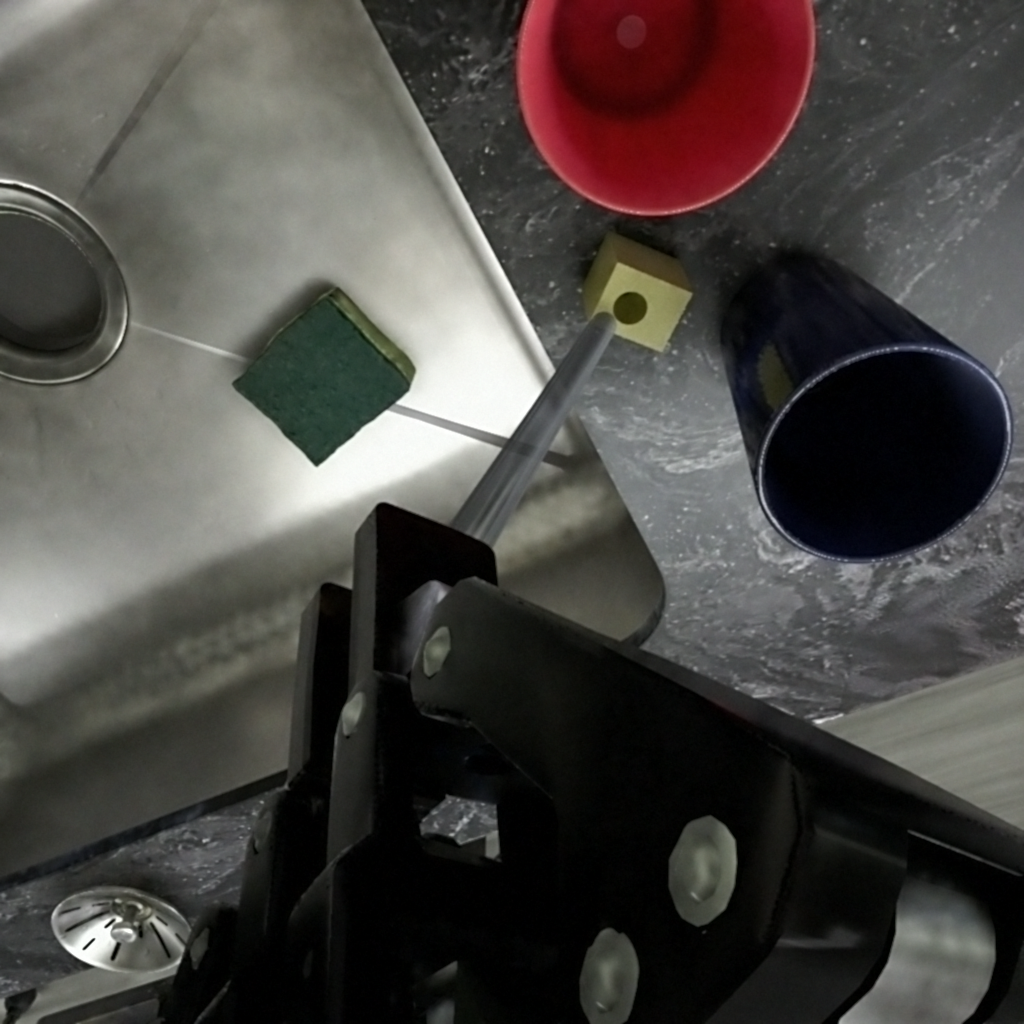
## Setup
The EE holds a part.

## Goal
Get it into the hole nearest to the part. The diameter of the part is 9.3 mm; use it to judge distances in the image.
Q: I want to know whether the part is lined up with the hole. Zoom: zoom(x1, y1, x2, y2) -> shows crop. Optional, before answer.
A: zoom(510, 270, 660, 420)
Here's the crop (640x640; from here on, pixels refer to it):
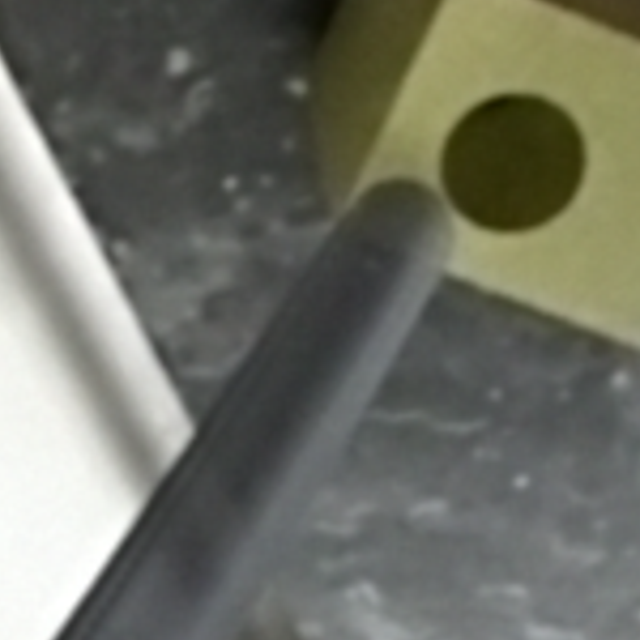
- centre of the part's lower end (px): (399, 233)
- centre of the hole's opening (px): (513, 163)
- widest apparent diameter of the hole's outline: 151 px
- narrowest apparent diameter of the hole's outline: 138 px
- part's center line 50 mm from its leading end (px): (301, 390)
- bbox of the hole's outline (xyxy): [439, 92, 587, 234]
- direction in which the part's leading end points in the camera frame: [0.23, -0.40, 0.89]
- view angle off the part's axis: 15 degrees
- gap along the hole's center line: 2.3 mm
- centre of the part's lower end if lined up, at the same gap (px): (515, 173)
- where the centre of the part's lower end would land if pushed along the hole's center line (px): (397, 223)
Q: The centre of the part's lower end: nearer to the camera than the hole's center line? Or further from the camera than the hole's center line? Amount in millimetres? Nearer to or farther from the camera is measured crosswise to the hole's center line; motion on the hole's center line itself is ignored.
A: further, 2.3 mm
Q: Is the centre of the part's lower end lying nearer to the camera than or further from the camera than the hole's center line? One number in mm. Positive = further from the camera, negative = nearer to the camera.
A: 2.3
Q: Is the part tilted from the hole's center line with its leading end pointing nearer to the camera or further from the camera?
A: further
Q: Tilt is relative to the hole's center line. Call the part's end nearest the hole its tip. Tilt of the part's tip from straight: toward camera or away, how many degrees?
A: Away, 11°
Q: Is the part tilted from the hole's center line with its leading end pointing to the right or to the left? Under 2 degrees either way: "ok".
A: right
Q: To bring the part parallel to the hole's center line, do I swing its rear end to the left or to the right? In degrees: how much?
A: right, 10 degrees
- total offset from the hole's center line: 10.6 mm
